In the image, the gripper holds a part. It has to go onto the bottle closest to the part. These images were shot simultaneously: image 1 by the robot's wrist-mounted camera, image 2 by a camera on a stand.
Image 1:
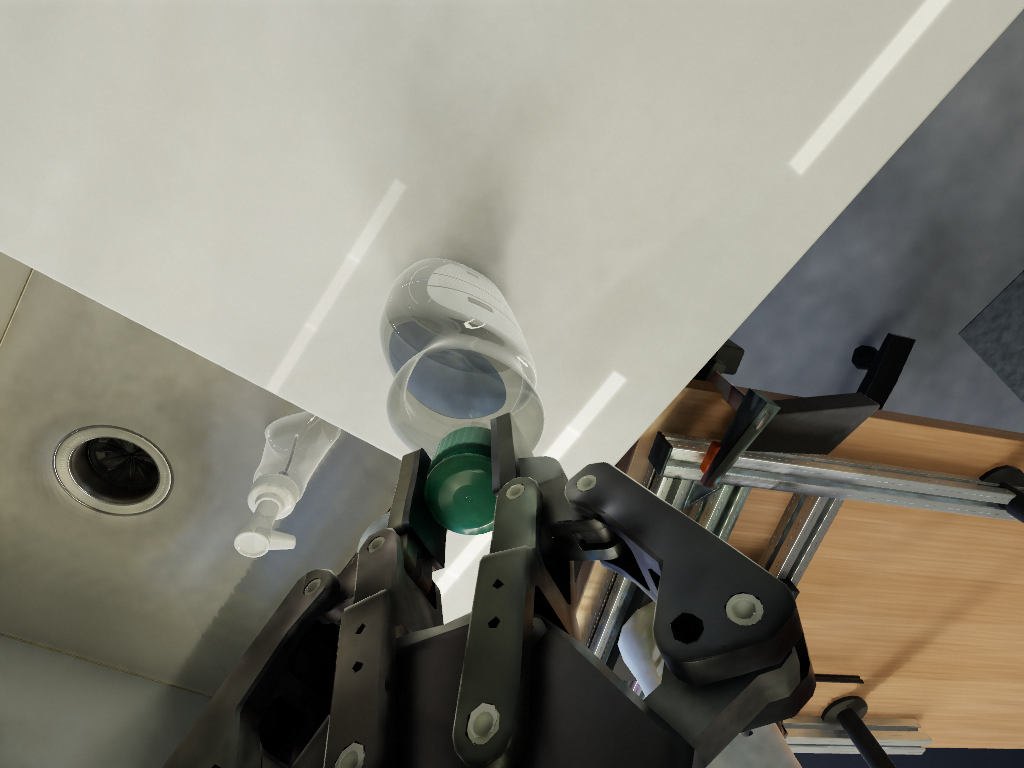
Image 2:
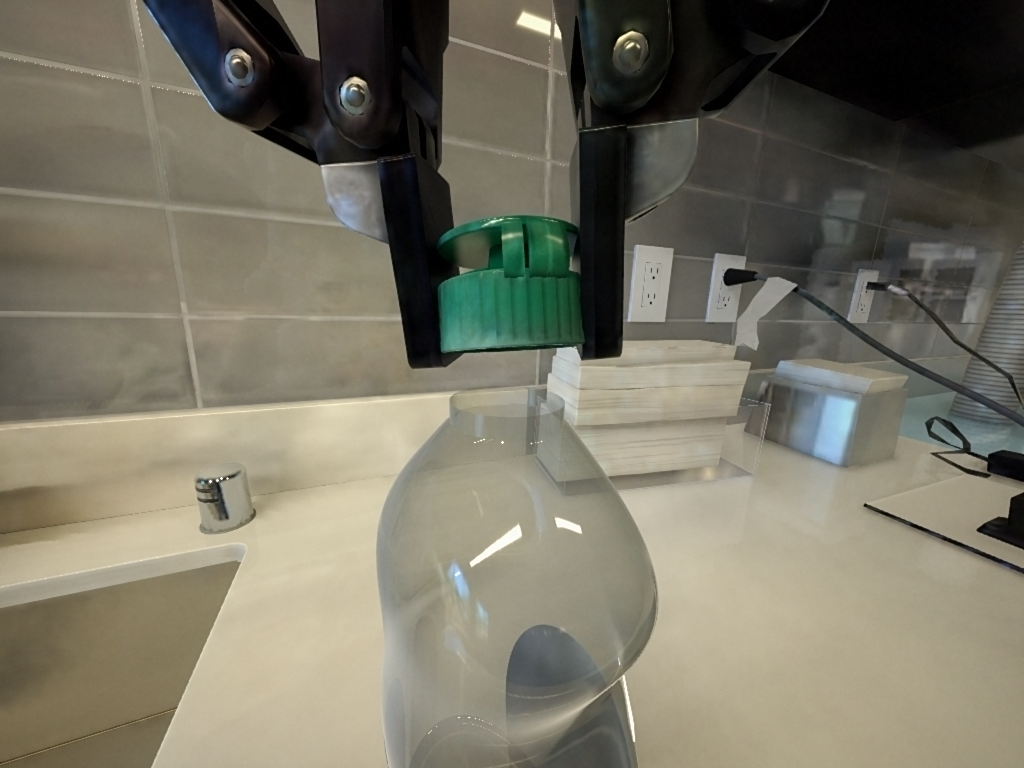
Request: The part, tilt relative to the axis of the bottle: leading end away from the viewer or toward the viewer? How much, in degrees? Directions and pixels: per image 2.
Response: 9° toward

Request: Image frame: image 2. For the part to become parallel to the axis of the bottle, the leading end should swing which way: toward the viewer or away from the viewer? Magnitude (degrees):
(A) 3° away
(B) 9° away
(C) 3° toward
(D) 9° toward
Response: B

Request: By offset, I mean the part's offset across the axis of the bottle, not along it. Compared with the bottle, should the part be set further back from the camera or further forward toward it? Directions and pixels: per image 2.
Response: Further forward

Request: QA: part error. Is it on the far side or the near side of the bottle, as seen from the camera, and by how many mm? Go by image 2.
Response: Far side, 1.5 mm

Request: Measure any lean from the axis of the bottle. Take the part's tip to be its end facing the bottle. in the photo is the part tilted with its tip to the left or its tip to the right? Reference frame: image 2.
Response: right

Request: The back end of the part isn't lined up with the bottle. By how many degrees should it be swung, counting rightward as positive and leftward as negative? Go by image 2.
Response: +5°
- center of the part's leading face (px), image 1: (475, 465)
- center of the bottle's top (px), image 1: (471, 448)
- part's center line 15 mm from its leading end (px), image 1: (471, 487)
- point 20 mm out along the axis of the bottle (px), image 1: (475, 480)
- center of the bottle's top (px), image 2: (506, 419)
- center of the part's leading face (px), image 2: (515, 349)
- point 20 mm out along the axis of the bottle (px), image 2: (509, 320)
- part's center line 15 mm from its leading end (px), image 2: (511, 273)
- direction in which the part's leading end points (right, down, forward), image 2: [0.06, 1.00, 0.06]
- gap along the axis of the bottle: 14.3 mm
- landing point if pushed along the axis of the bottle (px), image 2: (513, 416)
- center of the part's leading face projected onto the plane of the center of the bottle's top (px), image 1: (472, 444)

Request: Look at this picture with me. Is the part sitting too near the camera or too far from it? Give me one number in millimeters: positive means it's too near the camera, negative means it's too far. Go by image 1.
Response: +2.0 mm

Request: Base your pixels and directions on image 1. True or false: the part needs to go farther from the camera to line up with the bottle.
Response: True
